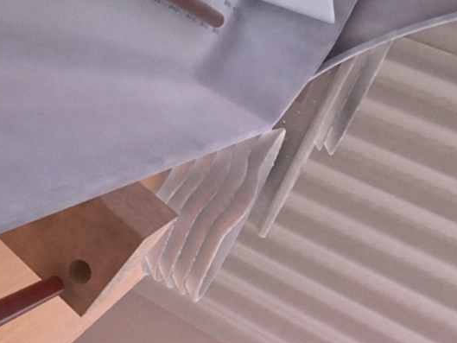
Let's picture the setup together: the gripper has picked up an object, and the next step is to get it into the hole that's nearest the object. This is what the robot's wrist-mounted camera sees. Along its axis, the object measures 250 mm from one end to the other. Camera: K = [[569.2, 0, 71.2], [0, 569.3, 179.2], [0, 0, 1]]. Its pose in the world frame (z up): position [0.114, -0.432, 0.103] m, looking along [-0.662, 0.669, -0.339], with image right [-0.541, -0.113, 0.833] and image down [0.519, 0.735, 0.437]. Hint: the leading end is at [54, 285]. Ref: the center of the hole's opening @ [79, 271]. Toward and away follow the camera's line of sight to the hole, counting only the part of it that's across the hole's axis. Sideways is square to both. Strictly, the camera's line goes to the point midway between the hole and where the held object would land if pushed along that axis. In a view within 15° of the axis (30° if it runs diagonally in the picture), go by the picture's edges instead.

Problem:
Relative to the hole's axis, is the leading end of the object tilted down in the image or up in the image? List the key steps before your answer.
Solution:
Leading end at [54, 285]
20 mm back along its center line: [21, 301]
If it were straight, that would be at [23, 305]
The difference has a component of 4.0 px up in the image
At about 3.51 px/mm, that's 4.0 / 3.51 = 1.1 mm
Its tail end leans asin(1.1 / 20) = 3° that way, so its leading end points down in the image
Final answer: down
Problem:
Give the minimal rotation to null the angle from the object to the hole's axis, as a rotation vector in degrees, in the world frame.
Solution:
[-1, -2, 2]
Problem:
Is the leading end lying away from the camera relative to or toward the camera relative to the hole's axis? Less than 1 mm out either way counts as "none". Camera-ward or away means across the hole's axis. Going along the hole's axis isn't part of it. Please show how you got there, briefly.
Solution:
Leading end at [54, 285], hole at [79, 271]
Gap along the axis ≈ 2.4 mm
Pushed straight in, it lands at [58, 282]
Its miss has a component of 24.0 px away from the camera
Scale that way ≈ 2.7 px/mm
Offset = 24.0 / 2.7 = 8.9 mm
Final answer: away
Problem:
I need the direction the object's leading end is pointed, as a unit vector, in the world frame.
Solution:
[-0.87, 0.49, 0.05]
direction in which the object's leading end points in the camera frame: [0.46, -0.08, 0.89]
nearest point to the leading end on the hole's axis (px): [76, 274]
